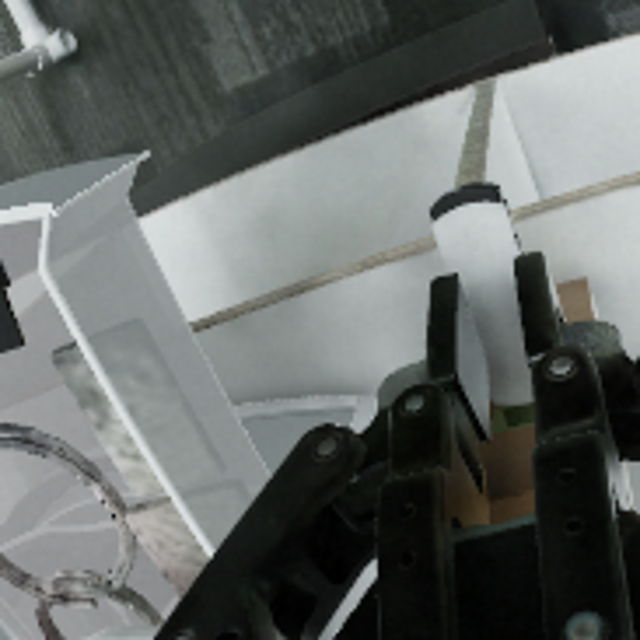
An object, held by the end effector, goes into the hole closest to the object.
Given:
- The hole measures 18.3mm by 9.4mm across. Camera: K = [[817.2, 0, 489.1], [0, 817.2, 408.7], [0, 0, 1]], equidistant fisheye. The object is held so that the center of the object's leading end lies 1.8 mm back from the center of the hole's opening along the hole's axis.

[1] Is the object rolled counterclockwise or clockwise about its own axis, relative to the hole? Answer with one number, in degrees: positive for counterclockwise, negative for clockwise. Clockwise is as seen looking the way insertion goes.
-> 0

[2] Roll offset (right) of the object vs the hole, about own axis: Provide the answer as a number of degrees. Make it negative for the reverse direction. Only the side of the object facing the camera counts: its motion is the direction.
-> 0

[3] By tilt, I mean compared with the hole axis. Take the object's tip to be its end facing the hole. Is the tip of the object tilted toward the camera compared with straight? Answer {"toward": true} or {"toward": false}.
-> {"toward": true}

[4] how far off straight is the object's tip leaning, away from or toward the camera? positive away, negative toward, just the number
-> -7°
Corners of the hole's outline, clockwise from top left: [501, 409], [571, 392], [573, 412], [500, 430]
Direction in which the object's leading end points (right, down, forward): [0.30, 0.87, 0.40]
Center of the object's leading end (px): [531, 401]
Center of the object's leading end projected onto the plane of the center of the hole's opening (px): [533, 407]
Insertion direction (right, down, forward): [0.30, 0.81, 0.51]
